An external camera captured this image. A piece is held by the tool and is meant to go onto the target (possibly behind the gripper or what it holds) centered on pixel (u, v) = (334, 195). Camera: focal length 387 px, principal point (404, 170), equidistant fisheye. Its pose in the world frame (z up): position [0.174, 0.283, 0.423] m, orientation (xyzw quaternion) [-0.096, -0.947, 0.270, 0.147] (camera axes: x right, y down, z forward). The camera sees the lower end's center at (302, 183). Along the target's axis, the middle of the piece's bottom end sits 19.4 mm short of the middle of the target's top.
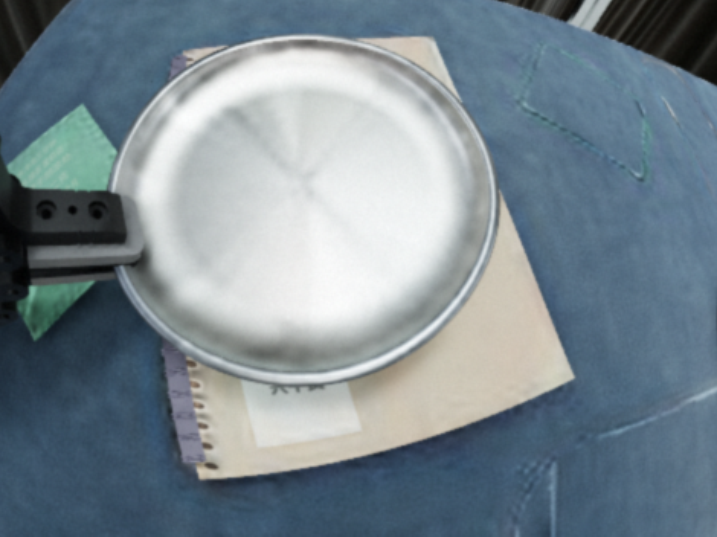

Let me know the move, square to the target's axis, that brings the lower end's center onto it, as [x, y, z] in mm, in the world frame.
[-13.9, -4.2, 0.0]

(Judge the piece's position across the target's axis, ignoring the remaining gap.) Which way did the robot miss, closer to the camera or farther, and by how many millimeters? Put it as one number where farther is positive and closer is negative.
-7.2 mm

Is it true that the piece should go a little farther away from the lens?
Yes

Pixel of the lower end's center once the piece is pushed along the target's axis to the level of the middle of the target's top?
(302, 208)

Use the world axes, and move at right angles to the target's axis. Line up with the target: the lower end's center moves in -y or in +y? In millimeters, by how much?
4.2 mm -y

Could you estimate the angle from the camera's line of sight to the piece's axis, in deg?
32

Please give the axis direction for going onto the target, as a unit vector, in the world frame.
[0.00, 0.00, -1.00]

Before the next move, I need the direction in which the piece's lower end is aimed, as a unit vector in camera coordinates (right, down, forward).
[-0.17, 0.55, 0.82]

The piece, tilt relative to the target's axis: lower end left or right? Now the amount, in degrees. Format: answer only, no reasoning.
3 degrees right

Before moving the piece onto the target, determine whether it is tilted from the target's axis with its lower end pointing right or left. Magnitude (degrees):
3 degrees right

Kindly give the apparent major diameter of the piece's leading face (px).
297

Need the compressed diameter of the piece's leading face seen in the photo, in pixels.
262
